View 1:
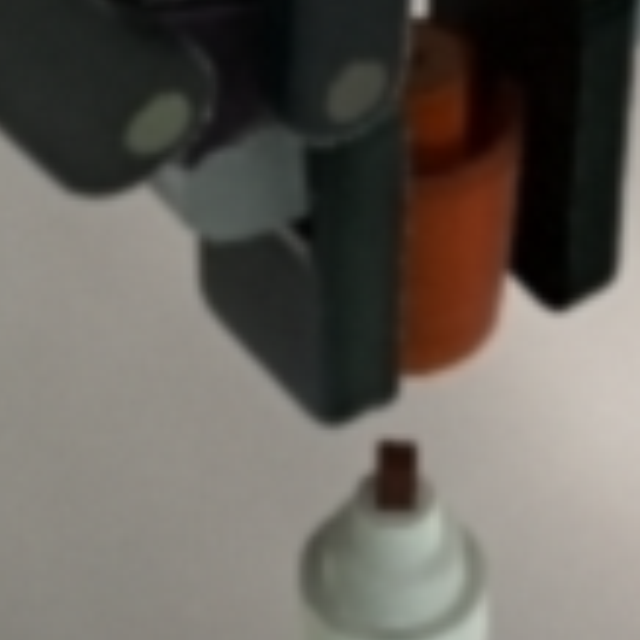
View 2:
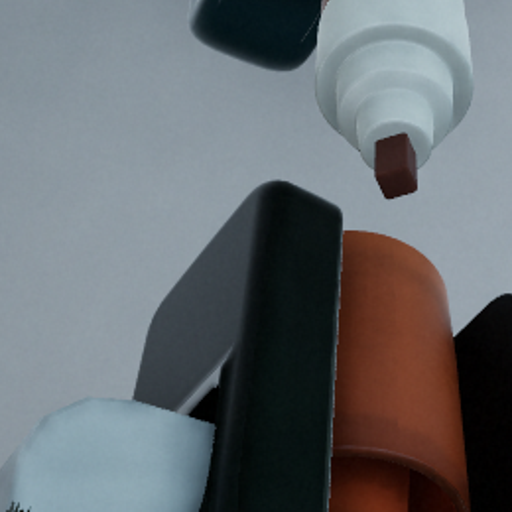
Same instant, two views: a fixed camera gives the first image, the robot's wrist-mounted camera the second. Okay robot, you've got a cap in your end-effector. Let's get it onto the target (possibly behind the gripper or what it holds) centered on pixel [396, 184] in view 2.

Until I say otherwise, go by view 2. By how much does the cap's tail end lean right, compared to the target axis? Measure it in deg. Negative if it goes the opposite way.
0.0

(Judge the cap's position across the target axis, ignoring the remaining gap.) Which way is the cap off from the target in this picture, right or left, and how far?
Left, 4 mm

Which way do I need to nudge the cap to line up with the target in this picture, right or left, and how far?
Right, 4 mm

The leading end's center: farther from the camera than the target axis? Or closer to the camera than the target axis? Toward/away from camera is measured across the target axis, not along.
farther

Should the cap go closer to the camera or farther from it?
Closer

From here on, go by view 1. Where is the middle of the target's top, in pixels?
[397, 454]

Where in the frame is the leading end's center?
[399, 301]

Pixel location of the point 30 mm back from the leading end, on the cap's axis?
[409, 59]

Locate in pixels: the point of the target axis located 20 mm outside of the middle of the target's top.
[401, 306]

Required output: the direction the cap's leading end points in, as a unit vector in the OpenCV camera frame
[-0.03, 0.72, 0.69]

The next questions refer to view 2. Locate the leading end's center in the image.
[350, 303]

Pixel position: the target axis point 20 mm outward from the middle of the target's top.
[398, 323]

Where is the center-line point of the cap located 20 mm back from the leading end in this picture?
[345, 474]

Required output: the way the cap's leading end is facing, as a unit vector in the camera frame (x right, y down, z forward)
[-0.11, -0.57, 0.81]

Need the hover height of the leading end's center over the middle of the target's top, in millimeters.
15 mm

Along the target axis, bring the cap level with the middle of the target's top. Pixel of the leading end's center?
[352, 198]

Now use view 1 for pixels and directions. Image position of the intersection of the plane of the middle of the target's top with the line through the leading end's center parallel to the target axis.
[396, 414]
